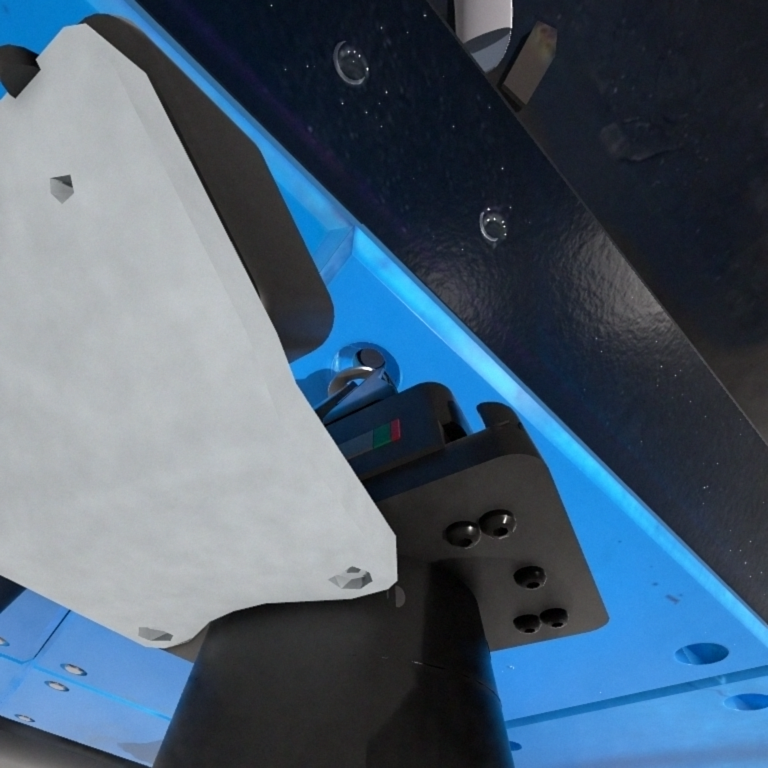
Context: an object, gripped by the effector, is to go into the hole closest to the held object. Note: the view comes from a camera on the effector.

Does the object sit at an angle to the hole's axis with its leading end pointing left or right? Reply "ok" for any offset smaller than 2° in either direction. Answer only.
Left

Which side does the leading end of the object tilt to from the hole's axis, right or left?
Left

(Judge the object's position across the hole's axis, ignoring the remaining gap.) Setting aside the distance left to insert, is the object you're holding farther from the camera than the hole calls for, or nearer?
Nearer

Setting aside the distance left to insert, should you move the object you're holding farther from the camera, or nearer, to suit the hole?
Farther

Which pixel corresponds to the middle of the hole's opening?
(364, 375)

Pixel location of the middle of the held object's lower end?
(358, 390)

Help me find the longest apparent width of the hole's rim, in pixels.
70 px

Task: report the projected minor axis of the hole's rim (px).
61 px

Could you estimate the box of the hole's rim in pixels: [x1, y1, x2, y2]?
[330, 342, 399, 405]

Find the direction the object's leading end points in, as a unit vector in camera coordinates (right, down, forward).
[-0.17, -0.55, 0.81]

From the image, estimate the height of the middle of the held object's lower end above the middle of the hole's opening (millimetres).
22 mm
